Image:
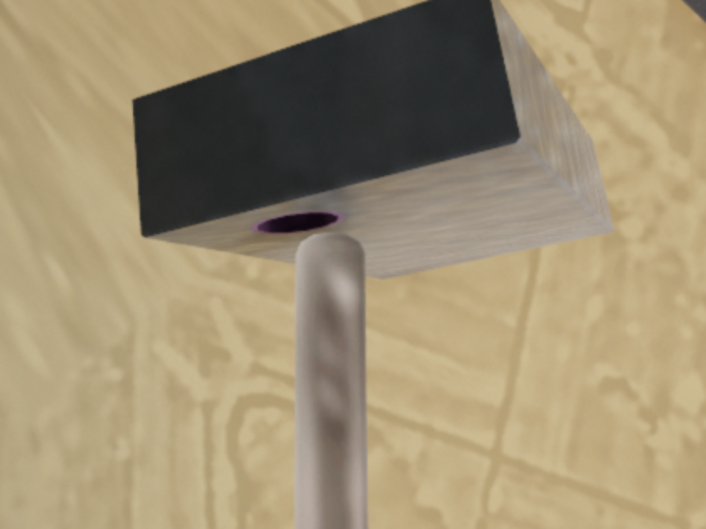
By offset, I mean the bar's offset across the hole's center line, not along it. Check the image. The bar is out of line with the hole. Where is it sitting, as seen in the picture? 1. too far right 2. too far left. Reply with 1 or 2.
1
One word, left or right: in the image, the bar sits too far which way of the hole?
right
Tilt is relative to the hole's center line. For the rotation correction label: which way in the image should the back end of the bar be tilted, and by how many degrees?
Right, 6.8°
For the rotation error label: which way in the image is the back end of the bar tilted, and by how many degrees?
Left, 6.8°
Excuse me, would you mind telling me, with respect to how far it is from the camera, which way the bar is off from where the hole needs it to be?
Too far from the camera
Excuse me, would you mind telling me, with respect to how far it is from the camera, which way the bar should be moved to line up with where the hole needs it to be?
Nearer the camera
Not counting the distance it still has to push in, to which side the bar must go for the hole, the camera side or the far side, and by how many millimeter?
To the camera side, 2 mm.
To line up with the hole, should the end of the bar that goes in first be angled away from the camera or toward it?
away
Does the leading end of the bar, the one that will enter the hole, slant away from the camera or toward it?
toward
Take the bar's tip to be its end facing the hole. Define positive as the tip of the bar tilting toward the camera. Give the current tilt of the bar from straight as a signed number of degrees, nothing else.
6.7
